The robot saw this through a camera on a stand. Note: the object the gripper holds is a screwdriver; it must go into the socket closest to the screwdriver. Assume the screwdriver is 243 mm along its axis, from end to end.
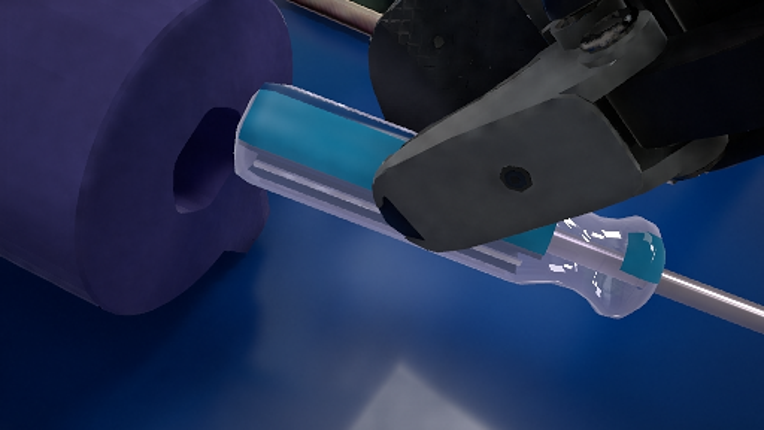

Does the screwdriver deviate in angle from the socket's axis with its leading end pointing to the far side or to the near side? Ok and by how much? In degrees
near side, 8°
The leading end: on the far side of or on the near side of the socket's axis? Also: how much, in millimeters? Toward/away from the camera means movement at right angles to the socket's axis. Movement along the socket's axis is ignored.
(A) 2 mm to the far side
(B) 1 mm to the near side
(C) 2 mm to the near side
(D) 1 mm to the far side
A
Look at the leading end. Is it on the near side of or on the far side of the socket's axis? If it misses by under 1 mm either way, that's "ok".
far side
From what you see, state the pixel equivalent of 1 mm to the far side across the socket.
2.2
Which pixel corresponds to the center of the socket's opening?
(209, 160)
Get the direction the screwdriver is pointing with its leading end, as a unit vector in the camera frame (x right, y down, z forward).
[-0.94, -0.35, 0.01]
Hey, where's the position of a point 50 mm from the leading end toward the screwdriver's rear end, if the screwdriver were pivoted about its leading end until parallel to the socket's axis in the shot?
(467, 221)
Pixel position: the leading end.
(247, 125)
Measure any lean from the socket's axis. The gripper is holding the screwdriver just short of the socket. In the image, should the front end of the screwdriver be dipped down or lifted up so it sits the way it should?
up
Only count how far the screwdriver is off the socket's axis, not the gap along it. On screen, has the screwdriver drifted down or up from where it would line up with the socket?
Up
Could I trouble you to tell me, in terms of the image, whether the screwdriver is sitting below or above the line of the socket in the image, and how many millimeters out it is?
Above, 10 mm
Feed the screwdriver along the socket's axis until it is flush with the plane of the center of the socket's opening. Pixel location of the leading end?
(232, 118)
